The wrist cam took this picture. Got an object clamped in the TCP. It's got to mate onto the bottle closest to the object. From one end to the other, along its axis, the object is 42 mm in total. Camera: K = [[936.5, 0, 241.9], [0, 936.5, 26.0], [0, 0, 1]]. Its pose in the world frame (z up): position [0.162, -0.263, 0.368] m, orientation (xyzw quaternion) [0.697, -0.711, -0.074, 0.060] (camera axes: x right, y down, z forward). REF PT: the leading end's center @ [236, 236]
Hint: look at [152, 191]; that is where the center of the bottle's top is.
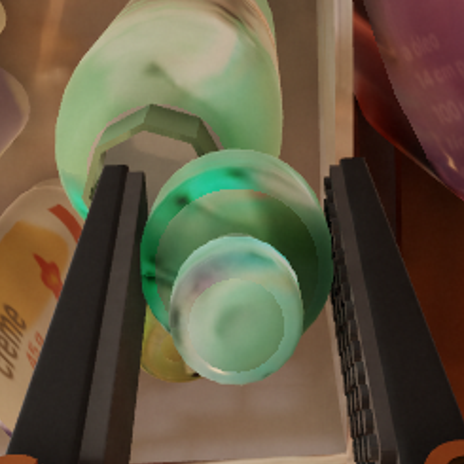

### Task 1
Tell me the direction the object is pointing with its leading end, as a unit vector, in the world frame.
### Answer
[-0.11, 0.03, -0.99]
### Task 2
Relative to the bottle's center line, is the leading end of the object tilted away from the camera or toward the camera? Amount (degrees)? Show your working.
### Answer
Leading end at [236, 236]
30 mm back along its center line: [236, 294]
If it were straight, that would be at [231, 315]
The difference has a component of 20.8 px toward the camera
At about 5.97 px/mm, that's 20.8 / 5.97 = 3.5 mm
Its tail end leans asin(3.5 / 30) = 7° that way, so its leading end points away from the camera
Answer: 7 degrees away
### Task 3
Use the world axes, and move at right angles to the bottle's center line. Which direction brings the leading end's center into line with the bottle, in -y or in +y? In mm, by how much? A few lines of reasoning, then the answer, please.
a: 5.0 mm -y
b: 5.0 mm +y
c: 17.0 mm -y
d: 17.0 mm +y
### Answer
Move right ≈ -17.6 mm, along [-0.20, -0.98, 0.00]
Move away from the camera ≈ -1.3 mm, along [-0.98, 0.20, 0.00]
y: -17.6 × -0.98 + -1.3 × 0.2 = 17.0 mm
Answer: d
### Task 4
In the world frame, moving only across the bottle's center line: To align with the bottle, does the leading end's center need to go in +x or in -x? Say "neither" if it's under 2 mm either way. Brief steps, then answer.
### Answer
Move right ≈ -17.6 mm, along [-0.20, -0.98, 0.00]
Move away from the camera ≈ -1.3 mm, along [-0.98, 0.20, 0.00]
x: -17.6 × -0.2 + -1.3 × -0.98 = 4.8 mm
Answer: +x
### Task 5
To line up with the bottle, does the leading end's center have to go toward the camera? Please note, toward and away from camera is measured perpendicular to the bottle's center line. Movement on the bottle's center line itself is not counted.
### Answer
yes
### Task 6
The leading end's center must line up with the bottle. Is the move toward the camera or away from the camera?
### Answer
toward
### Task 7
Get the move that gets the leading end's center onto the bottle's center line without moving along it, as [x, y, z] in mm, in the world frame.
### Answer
[4.8, 16.9, 0.0]
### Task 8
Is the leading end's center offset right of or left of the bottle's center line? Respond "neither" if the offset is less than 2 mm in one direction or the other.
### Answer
right
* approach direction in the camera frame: [0.02, -0.19, 0.98]
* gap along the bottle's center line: 11.8 mm
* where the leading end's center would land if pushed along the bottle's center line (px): [238, 212]
